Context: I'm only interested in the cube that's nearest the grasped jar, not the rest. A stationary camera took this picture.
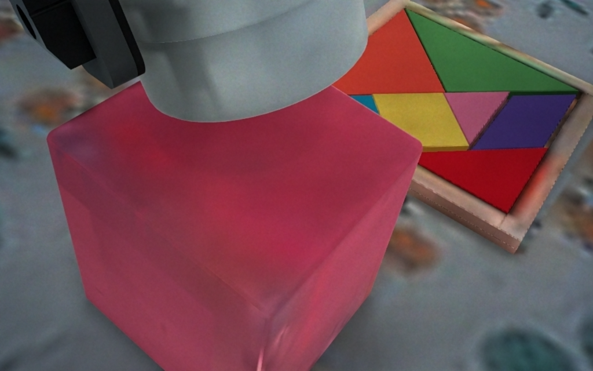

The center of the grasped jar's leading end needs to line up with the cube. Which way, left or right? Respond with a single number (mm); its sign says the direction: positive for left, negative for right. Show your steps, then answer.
Bottom at [257, 62], cube at [248, 139]
Gap along the axis ≈ 23.7 mm
Pushed straight on, it lands at [250, 139]
Its miss has a component of 1.7 px right
Scale that way ≈ 4.02 px/mm
Offset = 1.7 / 4.02 = 0.4 mm
Answer: 0.4

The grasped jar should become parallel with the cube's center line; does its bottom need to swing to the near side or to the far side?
far side
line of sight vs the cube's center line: 46°
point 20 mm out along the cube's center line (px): [254, 75]
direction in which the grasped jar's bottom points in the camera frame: [0.25, 0.79, 0.56]
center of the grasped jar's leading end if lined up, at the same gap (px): [255, 62]
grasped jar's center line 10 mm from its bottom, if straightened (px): [261, 23]
